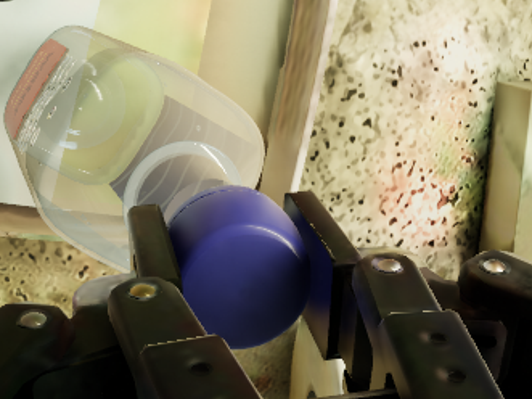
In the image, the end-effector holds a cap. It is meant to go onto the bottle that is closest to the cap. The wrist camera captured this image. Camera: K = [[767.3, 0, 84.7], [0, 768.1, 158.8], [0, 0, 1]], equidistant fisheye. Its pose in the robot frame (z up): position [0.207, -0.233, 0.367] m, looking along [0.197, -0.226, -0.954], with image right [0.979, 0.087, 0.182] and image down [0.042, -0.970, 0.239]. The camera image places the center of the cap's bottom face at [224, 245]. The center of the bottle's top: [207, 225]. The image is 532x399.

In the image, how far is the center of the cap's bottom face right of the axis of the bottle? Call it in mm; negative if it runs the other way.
-1.6
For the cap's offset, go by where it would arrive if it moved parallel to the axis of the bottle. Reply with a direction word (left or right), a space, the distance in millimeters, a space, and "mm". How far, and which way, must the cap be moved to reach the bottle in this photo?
right 1.6 mm
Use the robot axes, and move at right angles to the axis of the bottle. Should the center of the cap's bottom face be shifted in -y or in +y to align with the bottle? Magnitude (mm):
-y, 0.8 mm
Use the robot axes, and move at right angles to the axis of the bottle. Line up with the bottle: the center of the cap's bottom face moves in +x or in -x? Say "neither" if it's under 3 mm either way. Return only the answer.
neither
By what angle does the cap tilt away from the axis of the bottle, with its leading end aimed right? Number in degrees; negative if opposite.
10
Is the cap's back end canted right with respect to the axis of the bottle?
no
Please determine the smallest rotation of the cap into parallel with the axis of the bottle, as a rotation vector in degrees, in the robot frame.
[-6, 9, 0]
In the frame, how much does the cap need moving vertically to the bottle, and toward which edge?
1.0 mm, toward the bottom edge
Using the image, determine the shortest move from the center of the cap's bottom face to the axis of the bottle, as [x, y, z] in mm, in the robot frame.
[1.7, -0.8, 0.0]
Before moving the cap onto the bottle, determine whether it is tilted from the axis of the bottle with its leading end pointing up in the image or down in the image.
up
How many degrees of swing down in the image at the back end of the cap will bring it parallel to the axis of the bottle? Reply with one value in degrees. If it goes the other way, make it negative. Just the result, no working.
-5
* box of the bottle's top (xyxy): [162, 179, 250, 269]
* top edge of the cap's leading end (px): [229, 183]
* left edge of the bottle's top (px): [161, 228]
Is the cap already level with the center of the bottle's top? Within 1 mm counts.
no
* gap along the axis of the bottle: 16.3 mm
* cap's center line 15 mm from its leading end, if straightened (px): [250, 270]
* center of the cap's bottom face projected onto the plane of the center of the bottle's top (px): [201, 221]
